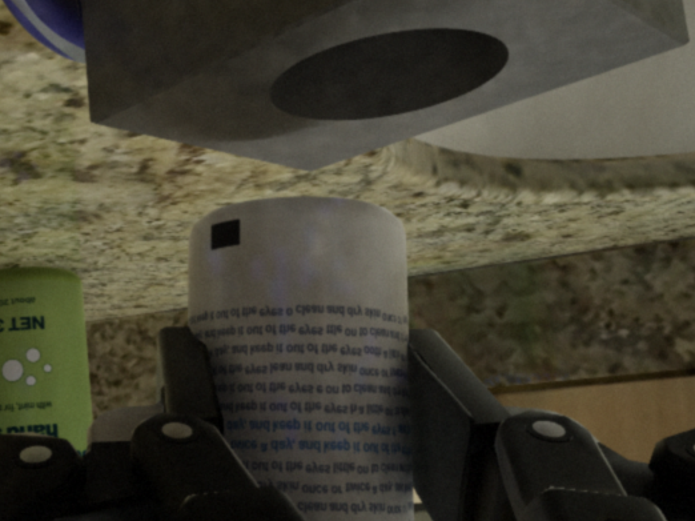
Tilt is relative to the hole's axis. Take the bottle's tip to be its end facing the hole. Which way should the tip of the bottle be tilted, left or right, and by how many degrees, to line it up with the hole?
Left, 5 degrees
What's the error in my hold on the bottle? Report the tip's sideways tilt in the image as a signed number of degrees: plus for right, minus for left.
5°
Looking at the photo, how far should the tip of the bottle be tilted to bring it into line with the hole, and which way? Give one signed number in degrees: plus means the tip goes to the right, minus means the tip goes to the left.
-5°
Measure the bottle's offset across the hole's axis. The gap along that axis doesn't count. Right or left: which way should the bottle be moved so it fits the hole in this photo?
right
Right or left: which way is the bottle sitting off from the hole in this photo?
left
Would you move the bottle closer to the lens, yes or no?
Yes
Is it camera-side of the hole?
No.
